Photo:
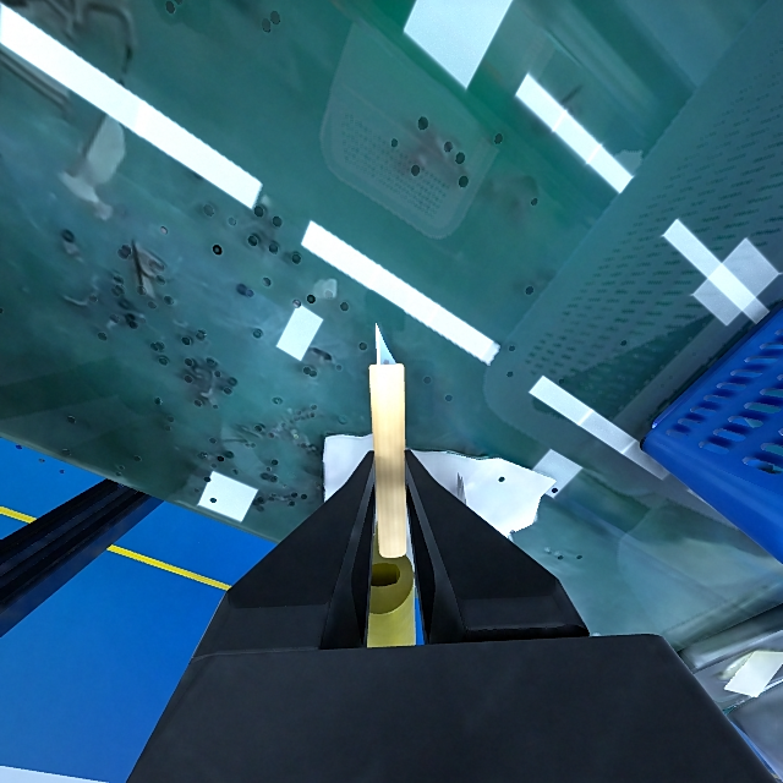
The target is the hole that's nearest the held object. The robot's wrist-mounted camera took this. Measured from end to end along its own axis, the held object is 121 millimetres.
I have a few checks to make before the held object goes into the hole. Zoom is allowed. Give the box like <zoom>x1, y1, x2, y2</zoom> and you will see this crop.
<zoom>320, 430, 480, 590</zoom>
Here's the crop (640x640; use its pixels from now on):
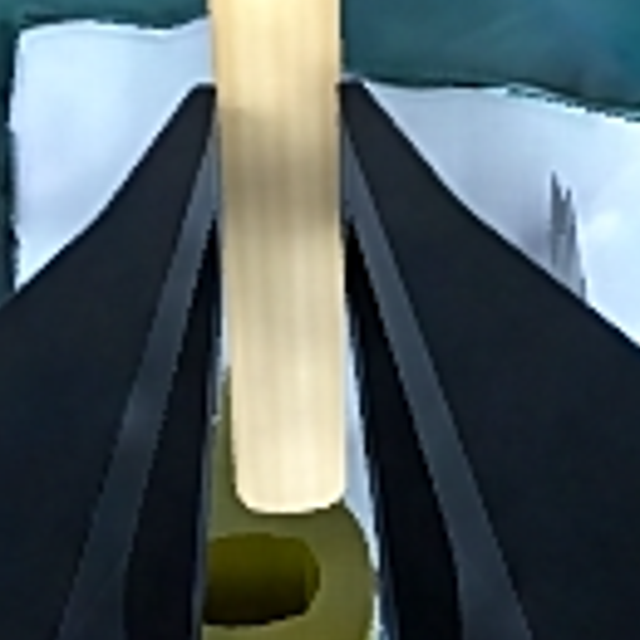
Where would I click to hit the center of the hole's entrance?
(244, 578)
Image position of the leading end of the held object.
(291, 494)
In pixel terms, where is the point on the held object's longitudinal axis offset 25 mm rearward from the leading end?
(286, 340)
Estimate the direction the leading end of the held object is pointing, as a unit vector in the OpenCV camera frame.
[0.03, 0.97, 0.23]
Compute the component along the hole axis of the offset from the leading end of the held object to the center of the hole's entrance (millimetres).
11.5
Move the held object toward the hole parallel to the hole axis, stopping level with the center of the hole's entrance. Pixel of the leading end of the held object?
(295, 553)
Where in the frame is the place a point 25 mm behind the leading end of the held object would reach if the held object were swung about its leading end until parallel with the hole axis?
(282, 353)
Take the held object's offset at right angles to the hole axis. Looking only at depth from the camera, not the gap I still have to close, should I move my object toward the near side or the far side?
Toward the near side.
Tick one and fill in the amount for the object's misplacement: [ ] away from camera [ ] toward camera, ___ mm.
Away from camera, 2.3 mm
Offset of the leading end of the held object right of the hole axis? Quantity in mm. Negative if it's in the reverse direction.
7.2
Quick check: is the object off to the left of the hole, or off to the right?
It's off to the right.
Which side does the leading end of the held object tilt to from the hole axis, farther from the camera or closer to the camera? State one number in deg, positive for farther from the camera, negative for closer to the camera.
-5
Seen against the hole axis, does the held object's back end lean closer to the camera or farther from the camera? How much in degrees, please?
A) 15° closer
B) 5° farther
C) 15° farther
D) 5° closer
B
